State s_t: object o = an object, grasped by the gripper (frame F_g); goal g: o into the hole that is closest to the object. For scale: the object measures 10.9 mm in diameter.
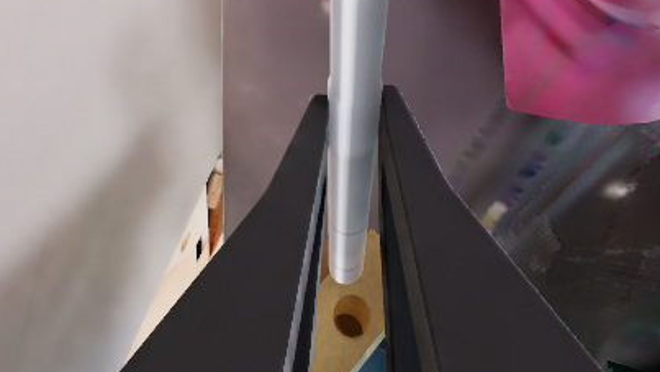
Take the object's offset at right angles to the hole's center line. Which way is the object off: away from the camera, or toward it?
away

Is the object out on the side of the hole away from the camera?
Yes

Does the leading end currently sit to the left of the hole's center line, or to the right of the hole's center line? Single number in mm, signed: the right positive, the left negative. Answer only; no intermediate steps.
-6.4

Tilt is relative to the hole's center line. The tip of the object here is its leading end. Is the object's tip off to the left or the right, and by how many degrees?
The right, 4°

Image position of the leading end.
[346, 266]

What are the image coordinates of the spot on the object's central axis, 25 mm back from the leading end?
[347, 236]

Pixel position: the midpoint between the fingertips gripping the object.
[354, 109]

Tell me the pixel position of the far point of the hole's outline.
[357, 295]

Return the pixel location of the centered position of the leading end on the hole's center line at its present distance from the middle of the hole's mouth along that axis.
[356, 301]

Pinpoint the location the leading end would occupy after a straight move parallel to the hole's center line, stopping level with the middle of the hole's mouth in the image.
[341, 281]

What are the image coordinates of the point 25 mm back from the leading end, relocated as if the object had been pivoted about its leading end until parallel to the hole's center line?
[353, 237]

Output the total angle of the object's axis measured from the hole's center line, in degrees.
4
